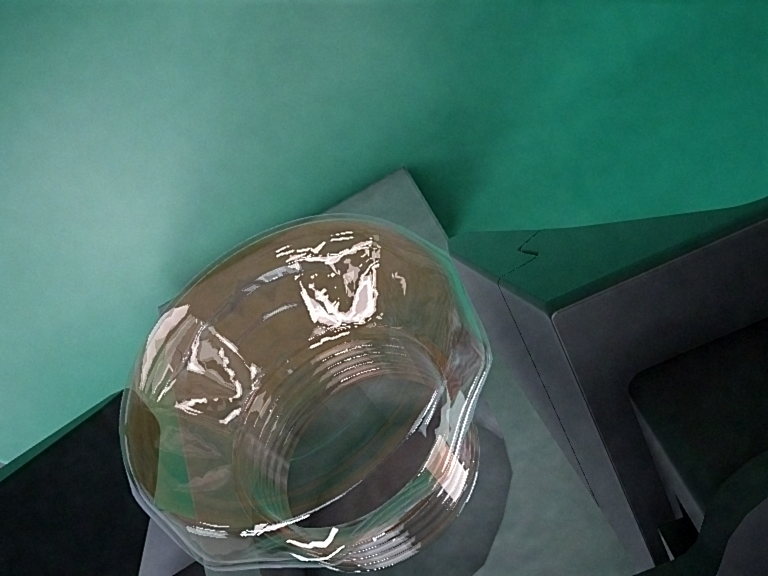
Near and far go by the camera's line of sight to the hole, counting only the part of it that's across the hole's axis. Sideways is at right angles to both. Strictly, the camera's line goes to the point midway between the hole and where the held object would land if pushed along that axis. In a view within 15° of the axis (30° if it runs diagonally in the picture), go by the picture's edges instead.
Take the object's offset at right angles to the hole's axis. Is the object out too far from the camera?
Yes
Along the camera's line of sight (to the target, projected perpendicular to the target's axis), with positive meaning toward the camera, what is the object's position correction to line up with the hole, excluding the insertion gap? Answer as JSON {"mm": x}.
{"mm": 2.2}
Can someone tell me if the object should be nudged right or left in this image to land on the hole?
It should be nudged left.
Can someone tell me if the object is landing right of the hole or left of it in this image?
It's landing right of it.
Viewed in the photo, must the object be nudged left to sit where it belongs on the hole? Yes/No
Yes
